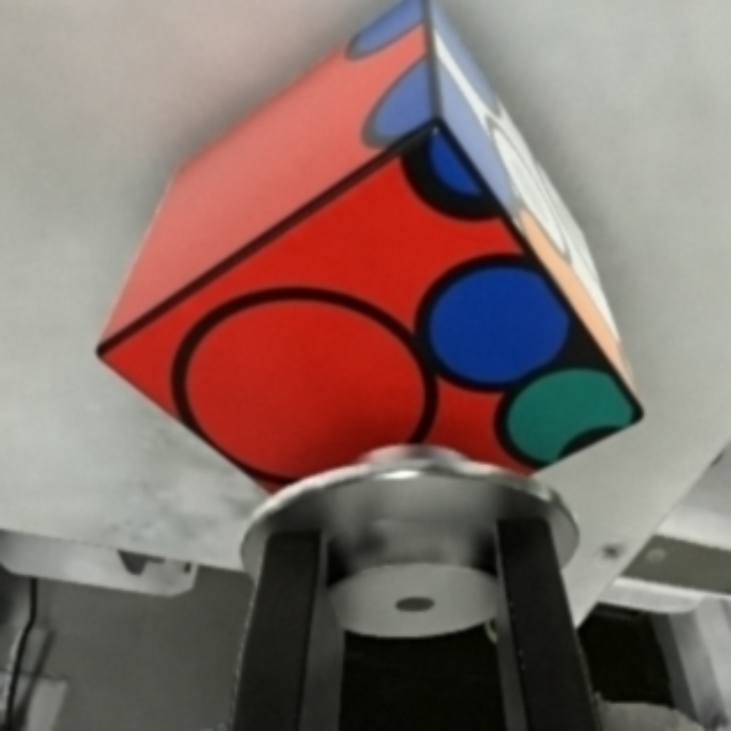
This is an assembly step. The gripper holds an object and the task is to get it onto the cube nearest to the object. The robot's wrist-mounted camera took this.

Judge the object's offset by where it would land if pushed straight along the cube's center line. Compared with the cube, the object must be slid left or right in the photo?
Left

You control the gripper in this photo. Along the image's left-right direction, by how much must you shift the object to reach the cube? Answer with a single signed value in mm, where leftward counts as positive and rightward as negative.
+3.0 mm

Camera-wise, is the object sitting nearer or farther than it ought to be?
farther

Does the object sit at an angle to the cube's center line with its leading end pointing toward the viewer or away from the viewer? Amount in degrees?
Toward, 14°

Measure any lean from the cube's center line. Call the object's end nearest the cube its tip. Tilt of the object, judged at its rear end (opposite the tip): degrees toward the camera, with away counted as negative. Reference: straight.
-14°

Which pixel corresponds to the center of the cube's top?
(388, 391)

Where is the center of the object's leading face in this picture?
(410, 481)

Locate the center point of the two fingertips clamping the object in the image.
(413, 569)

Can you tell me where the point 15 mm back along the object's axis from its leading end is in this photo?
(414, 581)

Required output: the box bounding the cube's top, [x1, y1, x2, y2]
[87, 116, 649, 566]

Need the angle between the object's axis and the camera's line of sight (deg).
60°

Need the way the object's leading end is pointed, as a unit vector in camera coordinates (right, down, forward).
[-0.08, -0.83, 0.56]

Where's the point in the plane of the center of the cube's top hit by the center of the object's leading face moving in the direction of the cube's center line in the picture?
(409, 433)
